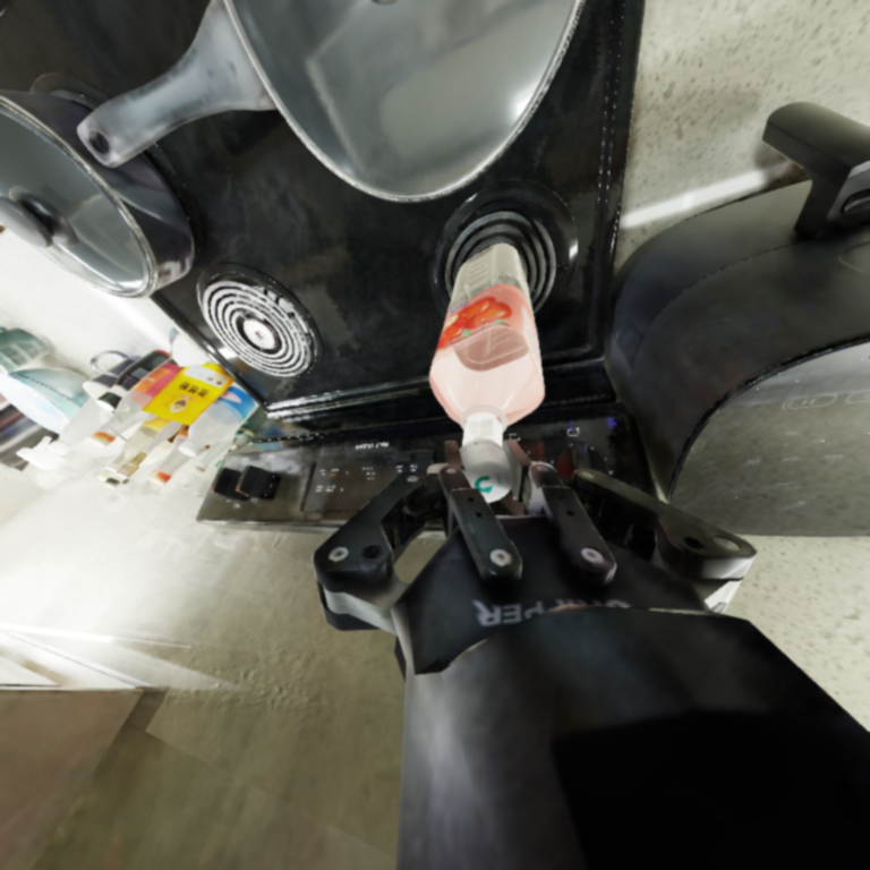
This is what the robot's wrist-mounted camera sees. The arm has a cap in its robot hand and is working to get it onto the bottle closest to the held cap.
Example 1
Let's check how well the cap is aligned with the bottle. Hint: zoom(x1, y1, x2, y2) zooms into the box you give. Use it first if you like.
zoom(400, 400, 520, 520)
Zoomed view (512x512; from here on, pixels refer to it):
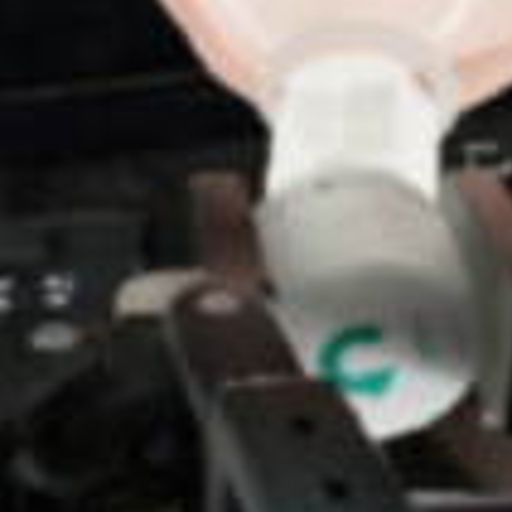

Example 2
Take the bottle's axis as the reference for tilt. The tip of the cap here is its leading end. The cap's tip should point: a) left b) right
b

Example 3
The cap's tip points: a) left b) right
a

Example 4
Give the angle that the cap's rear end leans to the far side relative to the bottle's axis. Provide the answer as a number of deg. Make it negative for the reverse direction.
-19

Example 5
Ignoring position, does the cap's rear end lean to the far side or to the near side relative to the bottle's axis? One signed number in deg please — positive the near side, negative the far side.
19

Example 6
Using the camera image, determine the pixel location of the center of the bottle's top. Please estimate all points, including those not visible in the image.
[347, 204]

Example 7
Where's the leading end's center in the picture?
[342, 254]

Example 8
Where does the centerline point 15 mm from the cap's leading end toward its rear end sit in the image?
[361, 318]

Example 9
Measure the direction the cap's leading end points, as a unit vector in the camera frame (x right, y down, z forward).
[-0.03, -0.50, 0.87]

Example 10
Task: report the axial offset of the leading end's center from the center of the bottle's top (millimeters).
9

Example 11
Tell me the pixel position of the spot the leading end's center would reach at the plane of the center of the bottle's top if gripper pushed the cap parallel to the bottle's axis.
[345, 205]

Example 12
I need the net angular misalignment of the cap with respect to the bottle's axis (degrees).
22
